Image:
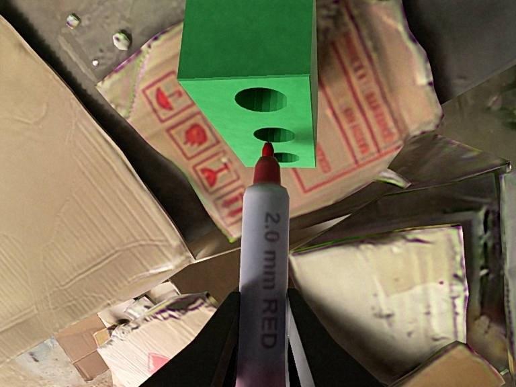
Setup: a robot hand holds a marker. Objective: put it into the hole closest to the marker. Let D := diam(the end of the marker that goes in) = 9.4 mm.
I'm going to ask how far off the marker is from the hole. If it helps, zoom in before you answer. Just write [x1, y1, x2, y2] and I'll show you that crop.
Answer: [200, 110, 330, 240]
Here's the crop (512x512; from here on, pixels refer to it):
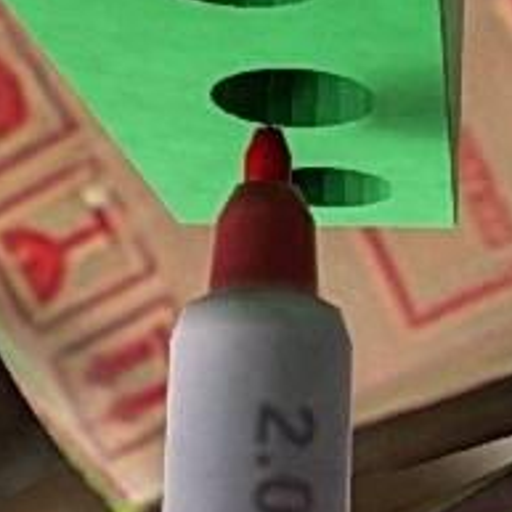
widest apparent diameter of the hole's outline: 167 px
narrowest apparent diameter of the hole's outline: 59 px
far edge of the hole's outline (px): (290, 127)
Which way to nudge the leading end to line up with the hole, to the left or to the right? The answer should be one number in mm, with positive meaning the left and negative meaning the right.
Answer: -2.0
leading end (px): (268, 125)
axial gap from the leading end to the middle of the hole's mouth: 2.6 mm
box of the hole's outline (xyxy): [210, 68, 376, 127]
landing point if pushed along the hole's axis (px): (270, 98)
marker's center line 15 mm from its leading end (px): (263, 287)
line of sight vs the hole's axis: 70°
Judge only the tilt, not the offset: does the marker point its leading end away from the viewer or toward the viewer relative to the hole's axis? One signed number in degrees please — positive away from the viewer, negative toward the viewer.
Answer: -1
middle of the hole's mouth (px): (292, 99)
